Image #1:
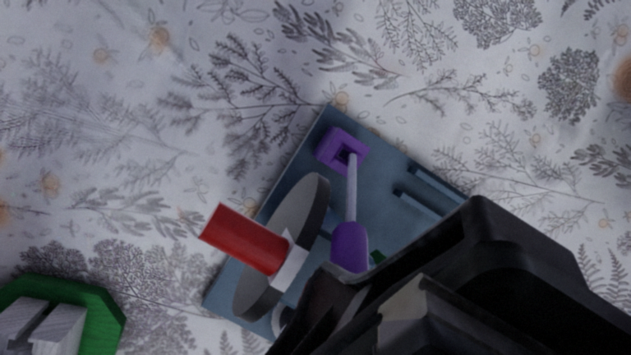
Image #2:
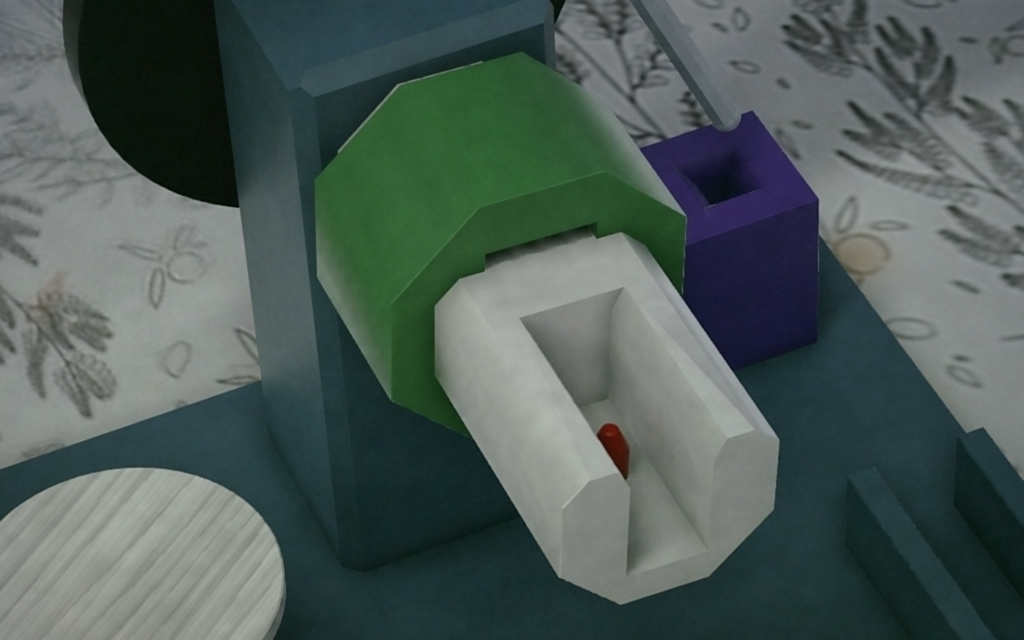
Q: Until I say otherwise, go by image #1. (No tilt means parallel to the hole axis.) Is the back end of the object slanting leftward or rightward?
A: It slants leftward.
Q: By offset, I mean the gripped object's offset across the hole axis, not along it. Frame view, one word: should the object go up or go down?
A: down
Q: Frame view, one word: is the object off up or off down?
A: up
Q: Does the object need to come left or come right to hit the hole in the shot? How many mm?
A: Left, 2 mm
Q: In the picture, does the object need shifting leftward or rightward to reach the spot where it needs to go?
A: It needs shifting leftward.
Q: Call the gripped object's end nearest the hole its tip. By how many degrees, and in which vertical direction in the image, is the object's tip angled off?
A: 20° up
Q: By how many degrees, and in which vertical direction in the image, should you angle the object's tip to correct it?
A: 20° down
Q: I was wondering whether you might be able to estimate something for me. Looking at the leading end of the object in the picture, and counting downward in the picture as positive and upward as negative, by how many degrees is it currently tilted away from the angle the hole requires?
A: -20°
